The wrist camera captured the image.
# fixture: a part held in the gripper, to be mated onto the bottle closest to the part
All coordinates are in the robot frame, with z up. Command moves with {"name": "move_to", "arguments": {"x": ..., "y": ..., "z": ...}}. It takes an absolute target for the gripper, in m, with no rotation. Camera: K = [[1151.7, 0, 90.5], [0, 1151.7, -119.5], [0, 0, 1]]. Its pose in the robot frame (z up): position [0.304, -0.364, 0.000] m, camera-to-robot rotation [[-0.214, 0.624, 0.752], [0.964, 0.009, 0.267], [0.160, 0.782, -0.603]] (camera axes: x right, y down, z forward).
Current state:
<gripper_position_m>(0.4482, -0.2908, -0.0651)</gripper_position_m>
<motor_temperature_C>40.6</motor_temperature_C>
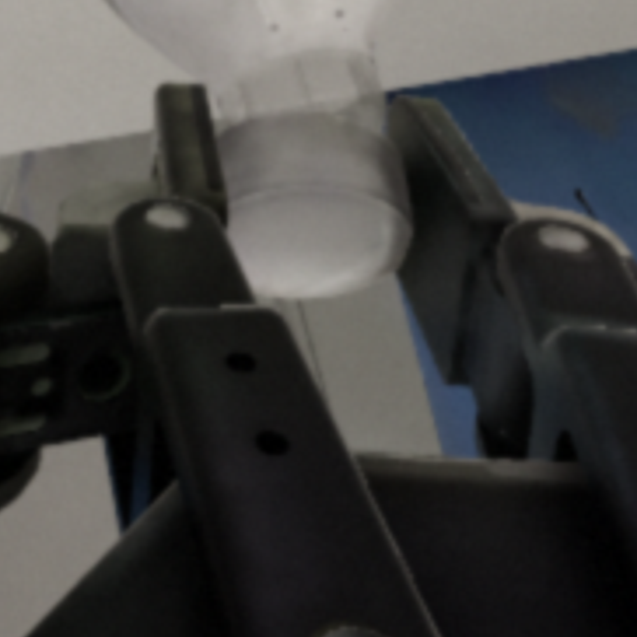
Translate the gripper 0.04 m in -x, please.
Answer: {"name": "move_to", "arguments": {"x": 0.4082, "y": -0.2908, "z": -0.0651}}
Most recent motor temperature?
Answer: 40.6 C
